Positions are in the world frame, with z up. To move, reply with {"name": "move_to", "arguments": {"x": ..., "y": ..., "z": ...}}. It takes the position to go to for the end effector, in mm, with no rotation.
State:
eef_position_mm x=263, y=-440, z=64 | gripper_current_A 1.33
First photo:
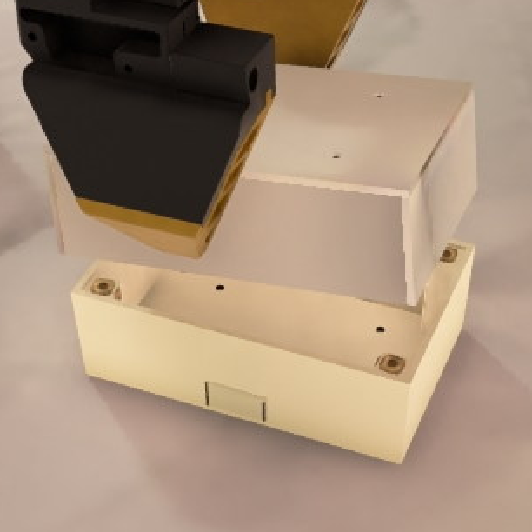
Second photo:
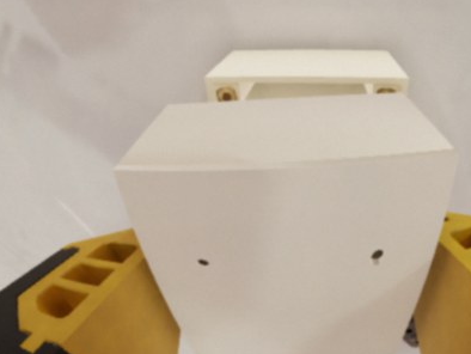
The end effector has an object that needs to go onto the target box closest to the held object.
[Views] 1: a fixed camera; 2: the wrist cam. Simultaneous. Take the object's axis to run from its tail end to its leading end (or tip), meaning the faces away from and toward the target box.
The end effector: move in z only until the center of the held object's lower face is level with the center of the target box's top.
{"name": "move_to", "arguments": {"x": 263, "y": -440, "z": 42}}

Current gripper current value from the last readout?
1.33 A
